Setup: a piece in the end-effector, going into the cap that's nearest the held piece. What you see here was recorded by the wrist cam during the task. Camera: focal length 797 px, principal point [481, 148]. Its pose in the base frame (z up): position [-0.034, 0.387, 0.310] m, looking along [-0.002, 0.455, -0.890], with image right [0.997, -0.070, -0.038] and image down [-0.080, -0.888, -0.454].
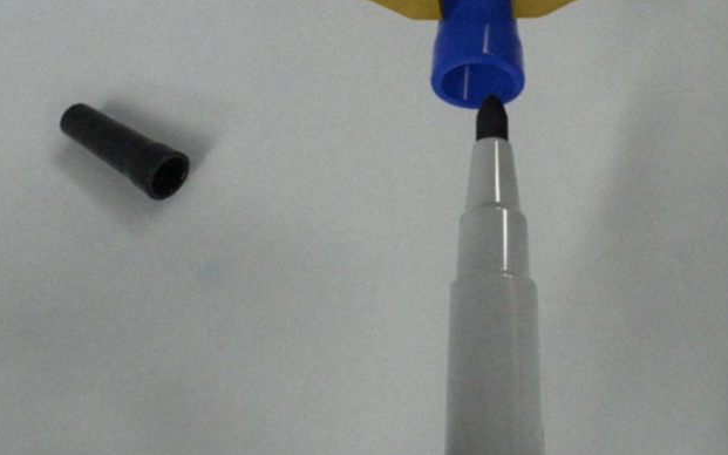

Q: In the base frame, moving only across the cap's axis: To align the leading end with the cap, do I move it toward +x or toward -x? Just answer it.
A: -x
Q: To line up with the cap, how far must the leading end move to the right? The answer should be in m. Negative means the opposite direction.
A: -0.002
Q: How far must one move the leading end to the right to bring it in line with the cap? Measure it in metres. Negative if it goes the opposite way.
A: -0.002
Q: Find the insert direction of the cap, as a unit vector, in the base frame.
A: [0.06, 1.00, -0.04]
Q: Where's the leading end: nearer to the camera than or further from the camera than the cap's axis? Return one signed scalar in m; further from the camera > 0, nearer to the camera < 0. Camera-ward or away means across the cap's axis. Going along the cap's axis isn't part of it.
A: 0.000
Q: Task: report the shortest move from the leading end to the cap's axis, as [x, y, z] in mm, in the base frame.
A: [-2.0, 0.1, -0.2]
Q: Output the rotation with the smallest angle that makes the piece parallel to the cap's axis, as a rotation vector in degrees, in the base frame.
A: [0, 0, 0]
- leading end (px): [491, 95]
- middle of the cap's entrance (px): [477, 85]
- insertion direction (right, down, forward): [-0.01, -0.87, 0.49]
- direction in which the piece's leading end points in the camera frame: [0.00, -0.87, 0.49]
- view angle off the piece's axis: 56.9°
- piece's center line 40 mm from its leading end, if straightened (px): [495, 373]
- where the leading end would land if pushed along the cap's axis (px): [491, 83]
